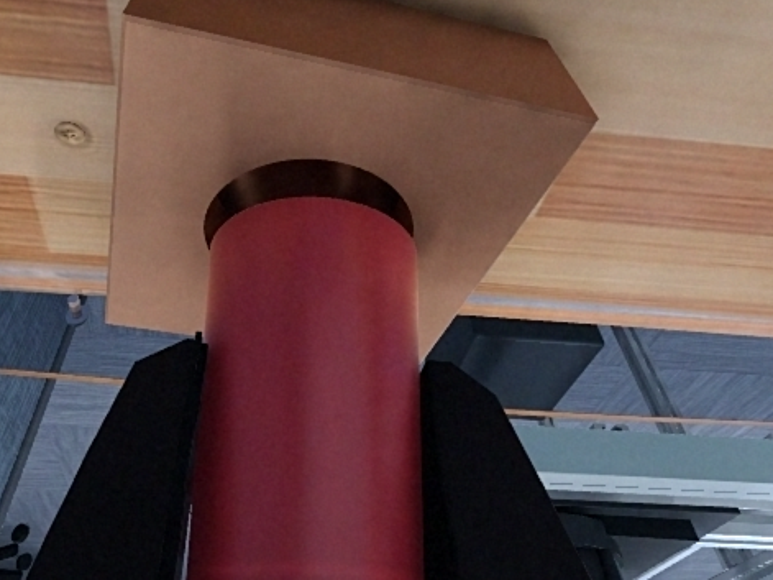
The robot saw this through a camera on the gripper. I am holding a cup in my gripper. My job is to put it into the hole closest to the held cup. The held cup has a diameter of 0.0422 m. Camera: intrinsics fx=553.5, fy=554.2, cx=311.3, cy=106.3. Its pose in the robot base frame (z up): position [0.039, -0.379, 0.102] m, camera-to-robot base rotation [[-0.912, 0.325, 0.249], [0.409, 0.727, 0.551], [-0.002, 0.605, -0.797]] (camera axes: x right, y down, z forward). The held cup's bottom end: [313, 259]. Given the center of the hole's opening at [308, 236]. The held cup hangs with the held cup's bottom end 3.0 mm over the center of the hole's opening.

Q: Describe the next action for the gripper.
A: Swing the cup's tail end 6° nearer to the camera, pivoting on its leading end. Shift the cup 1 mm to the left and 4 mm nearer to the camera. Then guide it straight in.
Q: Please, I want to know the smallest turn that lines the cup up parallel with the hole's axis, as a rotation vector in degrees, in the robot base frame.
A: [5, -3, 0]
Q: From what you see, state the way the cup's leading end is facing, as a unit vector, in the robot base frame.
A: [-0.06, -0.08, -0.99]
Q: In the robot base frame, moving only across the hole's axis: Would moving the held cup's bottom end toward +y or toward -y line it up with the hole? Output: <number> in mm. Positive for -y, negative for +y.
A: 4
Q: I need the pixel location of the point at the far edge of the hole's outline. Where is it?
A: [308, 297]
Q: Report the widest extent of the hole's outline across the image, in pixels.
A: 209 px
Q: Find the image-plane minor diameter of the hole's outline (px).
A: 138 px
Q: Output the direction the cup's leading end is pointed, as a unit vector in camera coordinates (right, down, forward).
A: [0.02, -0.68, 0.73]
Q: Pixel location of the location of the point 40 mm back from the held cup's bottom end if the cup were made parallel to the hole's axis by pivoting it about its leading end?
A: [313, 482]
